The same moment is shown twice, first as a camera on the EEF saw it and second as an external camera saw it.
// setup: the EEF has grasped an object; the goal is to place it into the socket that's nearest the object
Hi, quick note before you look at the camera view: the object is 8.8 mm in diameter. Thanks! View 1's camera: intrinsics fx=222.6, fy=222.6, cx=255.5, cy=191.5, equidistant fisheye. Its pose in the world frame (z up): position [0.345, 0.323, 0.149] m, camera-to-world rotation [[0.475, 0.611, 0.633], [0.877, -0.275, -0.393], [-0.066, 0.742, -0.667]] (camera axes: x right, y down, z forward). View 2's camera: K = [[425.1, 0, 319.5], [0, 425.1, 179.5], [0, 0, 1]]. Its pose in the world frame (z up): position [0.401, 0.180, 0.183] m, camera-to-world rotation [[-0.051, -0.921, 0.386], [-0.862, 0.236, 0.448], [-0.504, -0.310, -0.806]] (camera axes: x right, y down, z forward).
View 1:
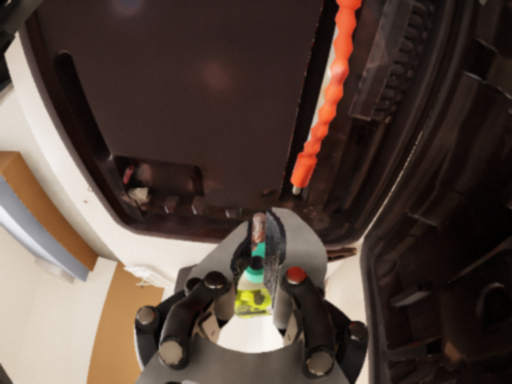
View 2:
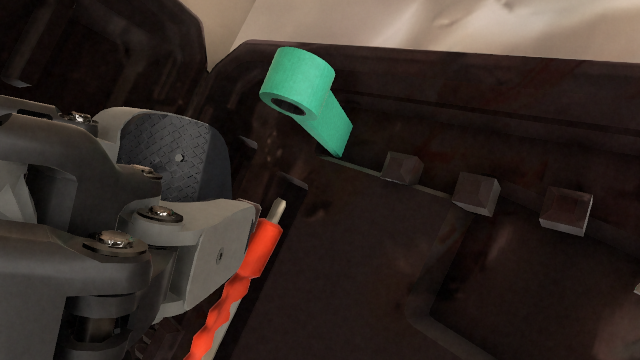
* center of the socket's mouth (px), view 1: (256, 262)
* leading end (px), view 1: (259, 238)
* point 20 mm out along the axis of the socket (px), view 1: (256, 250)
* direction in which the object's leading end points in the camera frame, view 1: [0.00, 0.75, 0.66]
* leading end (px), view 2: (249, 201)
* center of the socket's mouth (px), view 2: (288, 107)
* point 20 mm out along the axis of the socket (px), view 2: (265, 162)
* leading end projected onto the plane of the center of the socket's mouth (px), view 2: (287, 108)
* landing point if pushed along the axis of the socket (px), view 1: (259, 260)
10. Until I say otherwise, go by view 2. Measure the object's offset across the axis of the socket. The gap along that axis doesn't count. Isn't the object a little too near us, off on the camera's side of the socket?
No
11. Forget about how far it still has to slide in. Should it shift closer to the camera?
Yes
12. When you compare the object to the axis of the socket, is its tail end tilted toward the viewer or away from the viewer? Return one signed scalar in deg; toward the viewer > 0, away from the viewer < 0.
-5
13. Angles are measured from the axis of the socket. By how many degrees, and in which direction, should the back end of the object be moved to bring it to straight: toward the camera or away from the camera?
5°, toward the camera
